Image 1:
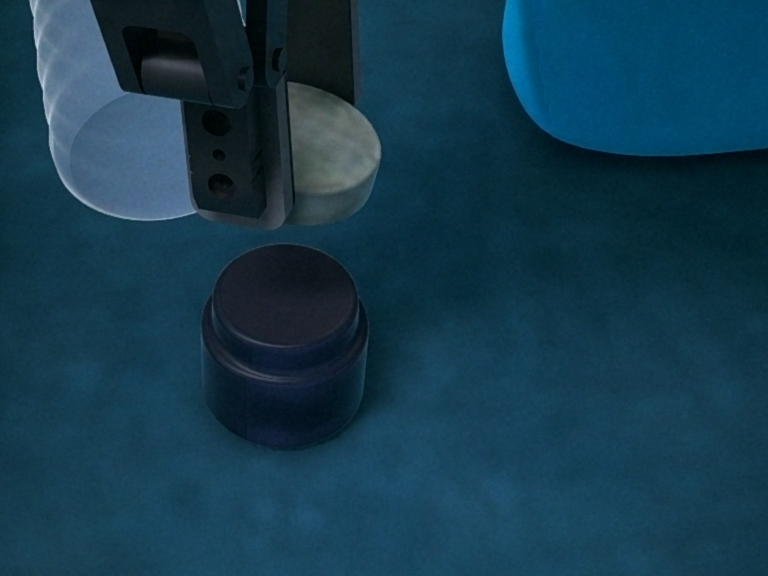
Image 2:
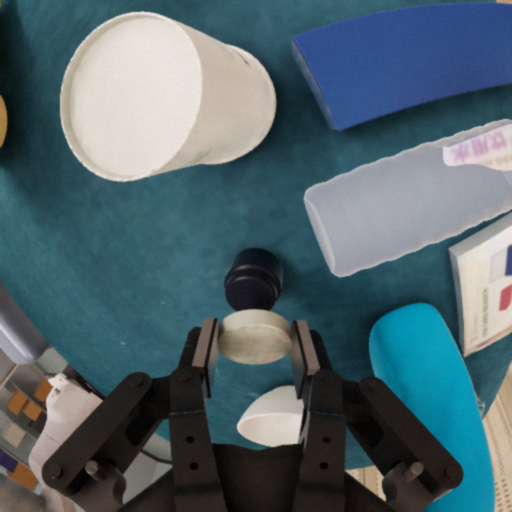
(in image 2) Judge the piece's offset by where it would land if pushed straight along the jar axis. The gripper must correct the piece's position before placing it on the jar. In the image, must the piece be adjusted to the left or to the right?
To the left
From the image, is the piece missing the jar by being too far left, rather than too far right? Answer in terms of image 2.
No
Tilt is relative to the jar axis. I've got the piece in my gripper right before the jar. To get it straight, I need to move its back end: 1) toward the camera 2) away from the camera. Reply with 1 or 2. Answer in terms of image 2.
1
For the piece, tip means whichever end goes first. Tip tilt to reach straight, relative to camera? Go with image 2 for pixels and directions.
6° away from the camera.
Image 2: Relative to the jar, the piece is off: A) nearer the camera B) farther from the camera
A
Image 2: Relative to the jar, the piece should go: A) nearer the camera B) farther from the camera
B
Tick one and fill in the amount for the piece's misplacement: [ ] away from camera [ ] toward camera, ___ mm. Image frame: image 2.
Toward camera, 4 mm
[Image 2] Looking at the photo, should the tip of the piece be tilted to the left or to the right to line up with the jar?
To the right.
